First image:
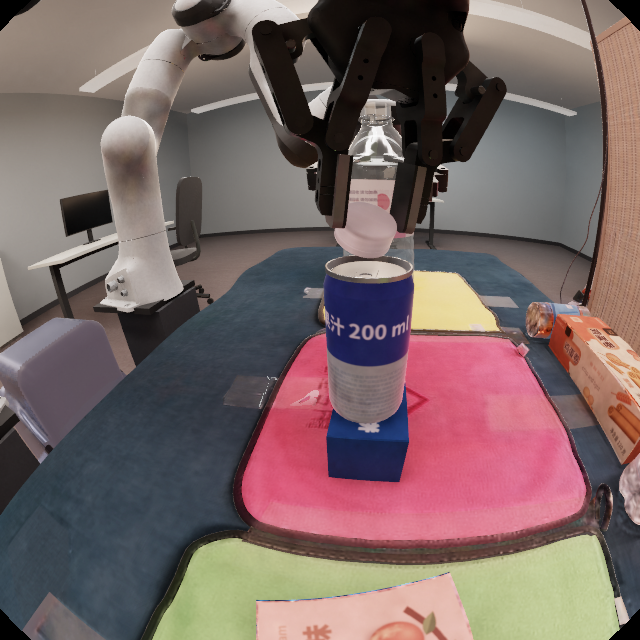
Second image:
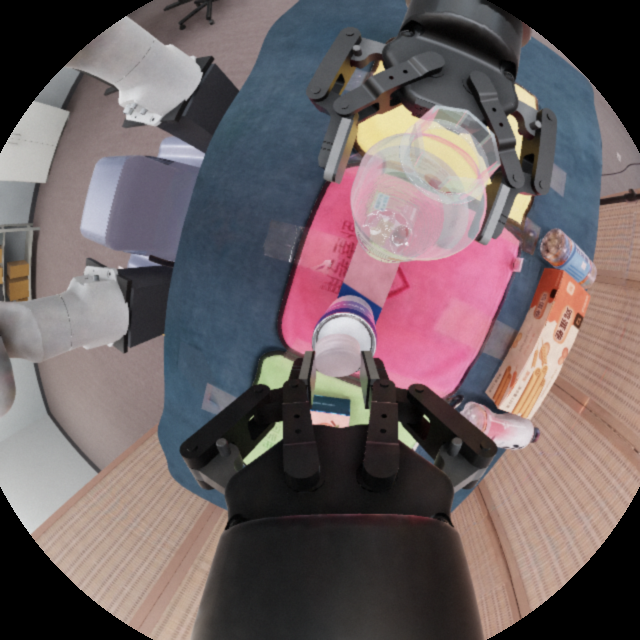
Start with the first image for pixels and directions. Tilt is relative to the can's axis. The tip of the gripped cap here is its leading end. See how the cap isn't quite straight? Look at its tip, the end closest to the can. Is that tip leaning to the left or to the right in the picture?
Left
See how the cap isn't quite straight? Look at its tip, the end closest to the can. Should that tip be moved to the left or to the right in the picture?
Right
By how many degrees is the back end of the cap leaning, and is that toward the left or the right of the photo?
16.2°, toward the right.
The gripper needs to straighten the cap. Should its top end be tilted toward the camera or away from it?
away
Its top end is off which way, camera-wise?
Toward the camera.
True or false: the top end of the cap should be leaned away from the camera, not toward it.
True
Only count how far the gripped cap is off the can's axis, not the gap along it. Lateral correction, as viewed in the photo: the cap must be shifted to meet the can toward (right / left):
Right
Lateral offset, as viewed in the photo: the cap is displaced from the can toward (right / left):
Left
